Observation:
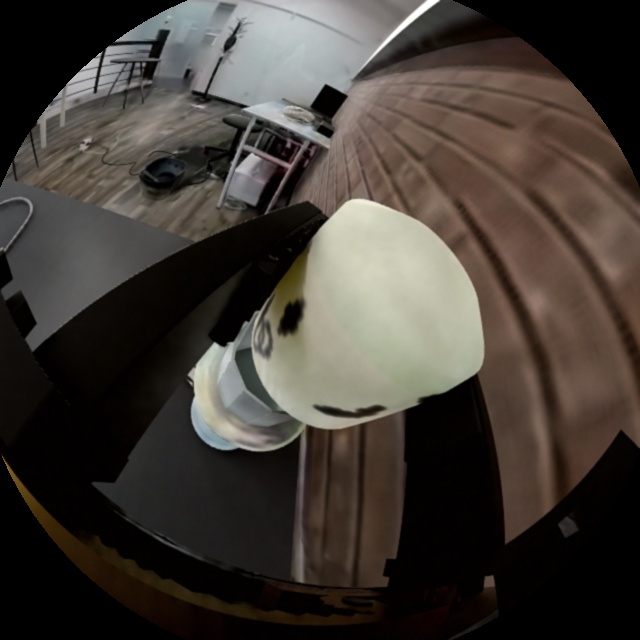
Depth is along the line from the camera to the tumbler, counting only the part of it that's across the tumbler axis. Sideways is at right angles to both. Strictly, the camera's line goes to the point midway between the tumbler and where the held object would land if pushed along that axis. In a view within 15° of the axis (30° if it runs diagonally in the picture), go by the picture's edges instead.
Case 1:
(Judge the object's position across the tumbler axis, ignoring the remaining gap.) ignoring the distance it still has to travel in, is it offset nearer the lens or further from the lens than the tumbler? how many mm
further from the lens, 2.0 mm
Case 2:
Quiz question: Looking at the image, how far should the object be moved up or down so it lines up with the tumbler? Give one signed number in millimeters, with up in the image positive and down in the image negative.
+8.3 mm
